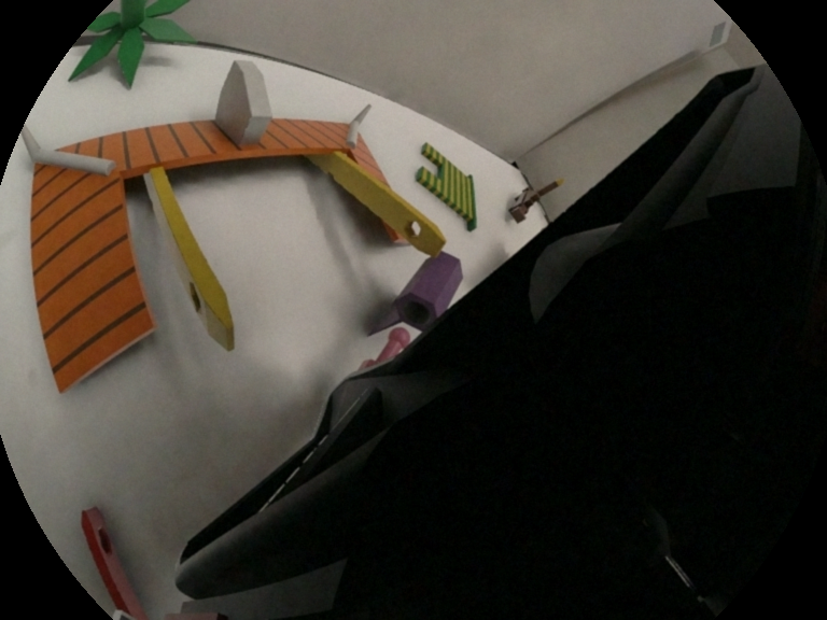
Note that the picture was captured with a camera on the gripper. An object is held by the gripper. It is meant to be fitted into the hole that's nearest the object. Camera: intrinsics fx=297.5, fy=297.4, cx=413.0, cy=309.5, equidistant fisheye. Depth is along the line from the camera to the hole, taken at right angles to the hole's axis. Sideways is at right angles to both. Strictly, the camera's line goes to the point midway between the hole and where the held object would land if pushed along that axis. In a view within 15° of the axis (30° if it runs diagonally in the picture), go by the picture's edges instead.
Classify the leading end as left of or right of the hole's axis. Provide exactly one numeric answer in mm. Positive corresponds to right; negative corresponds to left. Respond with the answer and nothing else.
0
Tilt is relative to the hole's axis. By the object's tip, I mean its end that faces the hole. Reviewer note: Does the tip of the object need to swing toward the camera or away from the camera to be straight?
The tip needs to swing 7.8° away from the camera.
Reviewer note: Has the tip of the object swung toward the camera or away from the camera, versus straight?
The tip has swung 7.8° toward the camera.
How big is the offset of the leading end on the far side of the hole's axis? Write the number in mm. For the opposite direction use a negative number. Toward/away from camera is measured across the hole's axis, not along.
+7
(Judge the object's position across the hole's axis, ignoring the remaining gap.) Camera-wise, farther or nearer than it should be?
Farther
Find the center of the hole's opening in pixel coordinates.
(416, 313)
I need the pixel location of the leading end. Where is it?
(404, 330)
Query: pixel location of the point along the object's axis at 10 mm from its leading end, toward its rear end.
(392, 348)
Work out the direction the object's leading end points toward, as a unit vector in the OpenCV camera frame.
[0.44, -0.68, 0.59]
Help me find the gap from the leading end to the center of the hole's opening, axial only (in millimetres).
5
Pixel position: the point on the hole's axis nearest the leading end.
(411, 321)
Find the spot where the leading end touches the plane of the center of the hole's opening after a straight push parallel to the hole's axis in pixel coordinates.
(409, 322)
